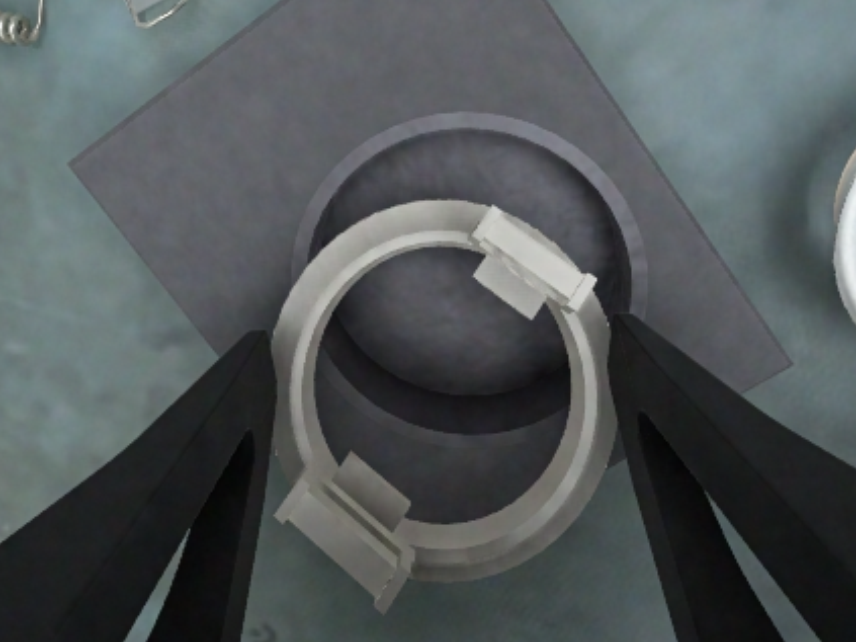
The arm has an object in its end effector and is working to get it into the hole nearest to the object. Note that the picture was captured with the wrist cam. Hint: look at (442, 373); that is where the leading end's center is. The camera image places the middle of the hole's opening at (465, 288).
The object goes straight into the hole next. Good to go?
Not yet. Tilt the object's back end 27° further from the camera, pivoting on its leading end. Shift the object 3.6 mm to the right and 9.8 mm nearer to the camera. Then slide it straight in.

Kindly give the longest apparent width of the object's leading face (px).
380 px

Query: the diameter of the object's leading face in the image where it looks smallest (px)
350 px

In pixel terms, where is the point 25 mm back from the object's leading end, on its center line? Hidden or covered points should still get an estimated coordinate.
(443, 390)

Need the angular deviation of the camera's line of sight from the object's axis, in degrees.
5°

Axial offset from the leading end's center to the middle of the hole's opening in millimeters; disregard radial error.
14.6 mm

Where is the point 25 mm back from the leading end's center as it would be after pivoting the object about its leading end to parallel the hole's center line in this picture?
(433, 476)

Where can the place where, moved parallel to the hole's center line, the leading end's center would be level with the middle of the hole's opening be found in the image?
(445, 332)
